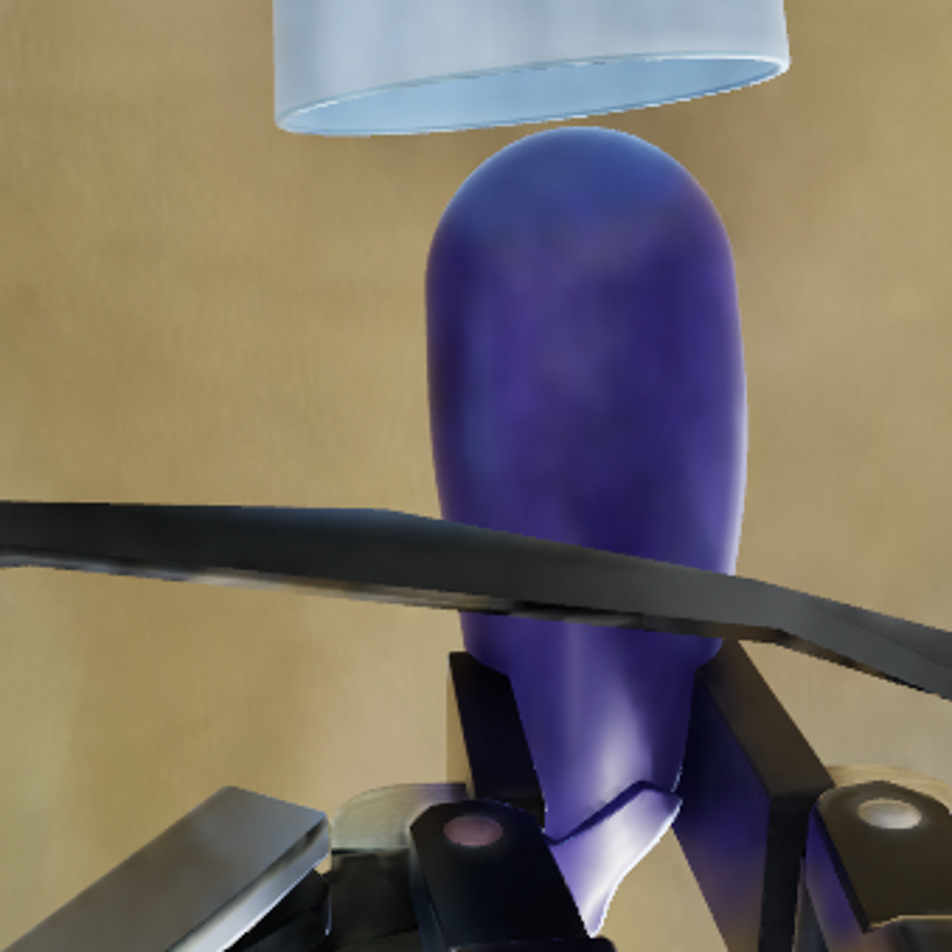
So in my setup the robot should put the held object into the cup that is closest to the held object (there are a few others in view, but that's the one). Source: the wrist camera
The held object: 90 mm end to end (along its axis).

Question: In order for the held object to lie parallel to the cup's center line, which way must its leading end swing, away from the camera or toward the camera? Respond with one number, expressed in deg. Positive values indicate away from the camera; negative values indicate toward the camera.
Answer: 4.4
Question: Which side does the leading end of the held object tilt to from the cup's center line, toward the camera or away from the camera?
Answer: Toward
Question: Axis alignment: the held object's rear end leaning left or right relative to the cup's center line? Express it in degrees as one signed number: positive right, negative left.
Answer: -0.4
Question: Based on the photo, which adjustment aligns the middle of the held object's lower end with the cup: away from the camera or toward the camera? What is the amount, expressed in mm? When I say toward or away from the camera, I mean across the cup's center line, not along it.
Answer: Hard to tell from this view: somewhere between 3.0 mm toward and 9.0 mm away. I'd look again from closer, or from another side.
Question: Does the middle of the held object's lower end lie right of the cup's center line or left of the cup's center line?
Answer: Right
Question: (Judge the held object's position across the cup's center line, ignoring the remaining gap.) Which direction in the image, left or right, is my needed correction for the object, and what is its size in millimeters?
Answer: Left, 3.5 mm
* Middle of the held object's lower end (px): (566, 127)
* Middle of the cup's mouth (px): (527, 99)
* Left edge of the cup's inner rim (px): (287, 127)
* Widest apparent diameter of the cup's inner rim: 493 px
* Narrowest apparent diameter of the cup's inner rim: 51 px
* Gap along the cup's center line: 2.9 mm
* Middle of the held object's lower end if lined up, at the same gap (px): (529, 131)
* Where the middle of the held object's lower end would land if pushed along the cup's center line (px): (564, 95)
